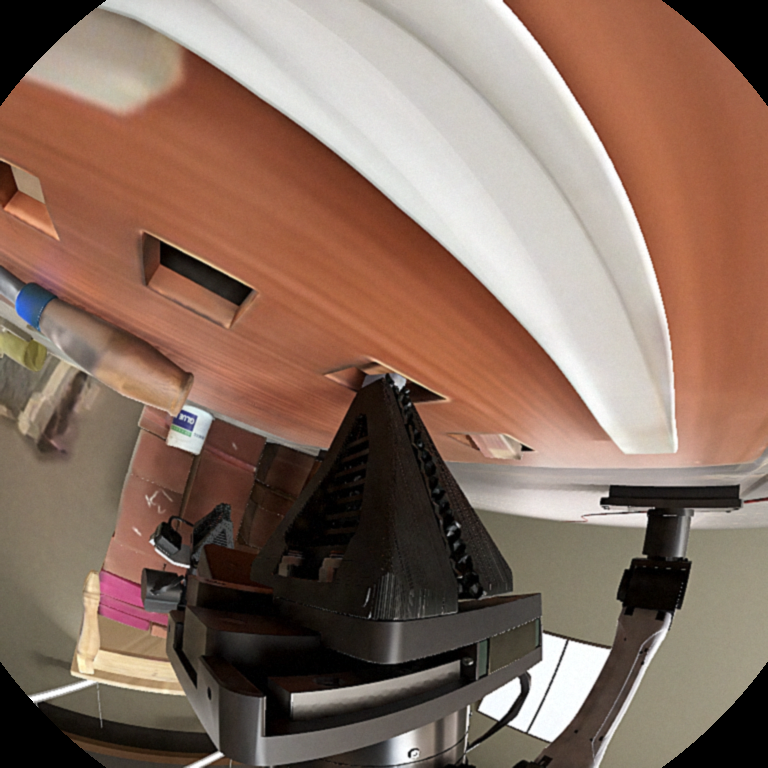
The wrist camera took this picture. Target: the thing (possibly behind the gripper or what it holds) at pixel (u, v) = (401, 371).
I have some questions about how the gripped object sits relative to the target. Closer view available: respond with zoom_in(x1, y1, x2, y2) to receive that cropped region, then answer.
zoom_in(290, 260, 490, 460)
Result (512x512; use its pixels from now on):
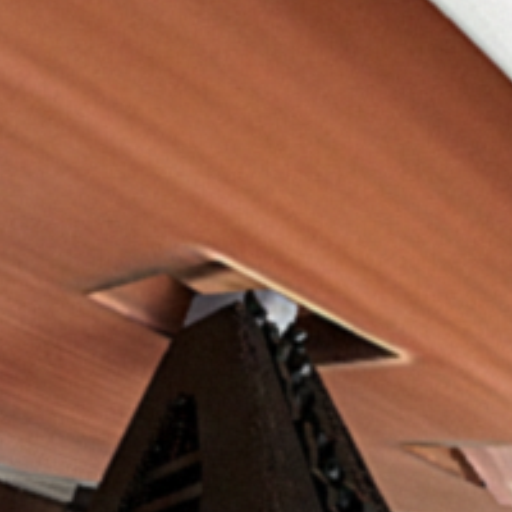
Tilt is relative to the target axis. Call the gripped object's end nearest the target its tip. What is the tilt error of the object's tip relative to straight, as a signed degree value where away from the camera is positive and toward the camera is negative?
-4°
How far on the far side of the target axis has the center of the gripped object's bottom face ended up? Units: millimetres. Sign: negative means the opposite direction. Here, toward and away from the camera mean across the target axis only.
-0.2
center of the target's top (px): (284, 284)
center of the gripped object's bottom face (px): (246, 298)
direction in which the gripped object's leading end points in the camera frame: [0.32, -0.91, 0.25]
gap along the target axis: 3.7 mm
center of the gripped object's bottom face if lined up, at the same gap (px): (278, 307)
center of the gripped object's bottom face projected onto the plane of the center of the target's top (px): (253, 275)
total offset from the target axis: 4.8 mm
